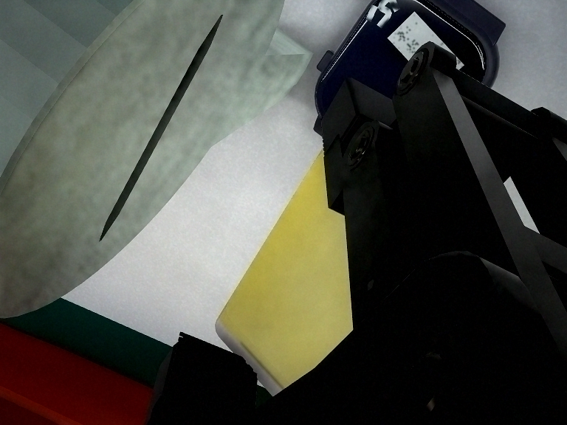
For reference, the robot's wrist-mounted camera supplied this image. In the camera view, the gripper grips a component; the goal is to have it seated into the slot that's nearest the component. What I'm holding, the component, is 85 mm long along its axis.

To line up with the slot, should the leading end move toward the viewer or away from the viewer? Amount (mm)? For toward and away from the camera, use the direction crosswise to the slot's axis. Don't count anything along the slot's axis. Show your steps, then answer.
Leading end at (272, 230), slot at (154, 139)
Gap along the axis ≈ 27.9 mm
Pushed straight in, it lands at (156, 141)
Its miss has a component of 2.5 px away from the viewer
Scale that way ≈ 1.6 px/mm
Offset = 2.5 / 1.6 = 1.6 mm
Answer: 1.6 mm toward
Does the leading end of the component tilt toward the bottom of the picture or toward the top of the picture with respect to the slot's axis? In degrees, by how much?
6° up
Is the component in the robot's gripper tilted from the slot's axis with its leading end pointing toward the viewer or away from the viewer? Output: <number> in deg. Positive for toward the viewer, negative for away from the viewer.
-18
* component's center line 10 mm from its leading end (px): (309, 266)
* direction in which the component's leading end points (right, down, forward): [-0.68, -0.63, 0.38]
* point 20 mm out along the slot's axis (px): (239, 203)
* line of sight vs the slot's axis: 73°
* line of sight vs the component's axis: 68°
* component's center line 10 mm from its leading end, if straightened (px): (315, 263)
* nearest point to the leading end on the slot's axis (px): (272, 229)
